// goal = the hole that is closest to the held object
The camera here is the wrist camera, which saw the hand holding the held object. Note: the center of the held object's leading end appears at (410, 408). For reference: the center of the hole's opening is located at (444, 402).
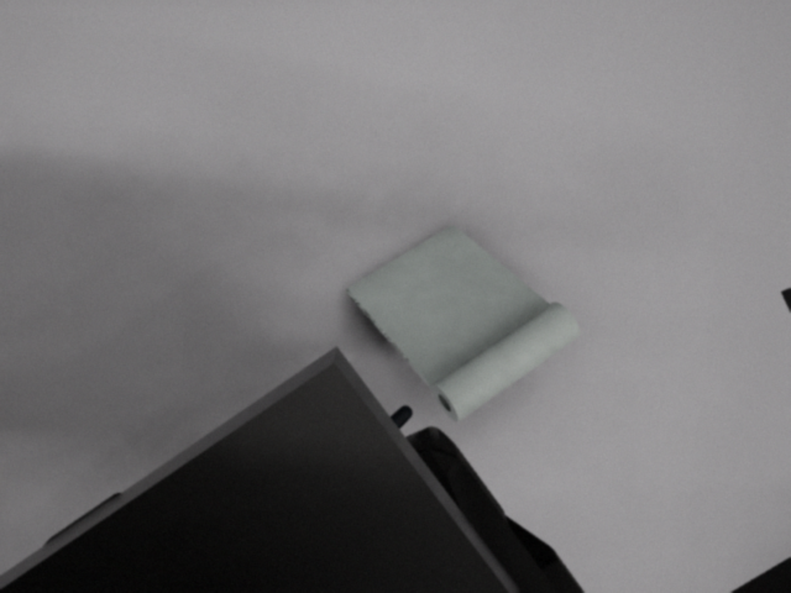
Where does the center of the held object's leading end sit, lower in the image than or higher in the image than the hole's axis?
higher

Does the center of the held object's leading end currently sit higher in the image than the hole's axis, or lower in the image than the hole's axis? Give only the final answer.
higher

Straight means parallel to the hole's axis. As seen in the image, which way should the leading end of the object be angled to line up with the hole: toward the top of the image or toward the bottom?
bottom

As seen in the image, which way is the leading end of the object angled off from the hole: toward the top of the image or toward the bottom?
top

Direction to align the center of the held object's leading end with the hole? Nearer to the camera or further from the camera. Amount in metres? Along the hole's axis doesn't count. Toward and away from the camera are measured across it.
further, 0.005 m
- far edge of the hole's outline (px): (442, 404)
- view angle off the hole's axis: 76°
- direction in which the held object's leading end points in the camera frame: [0.72, -0.64, 0.27]
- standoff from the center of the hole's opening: 0.010 m
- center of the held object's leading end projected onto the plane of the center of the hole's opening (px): (439, 388)
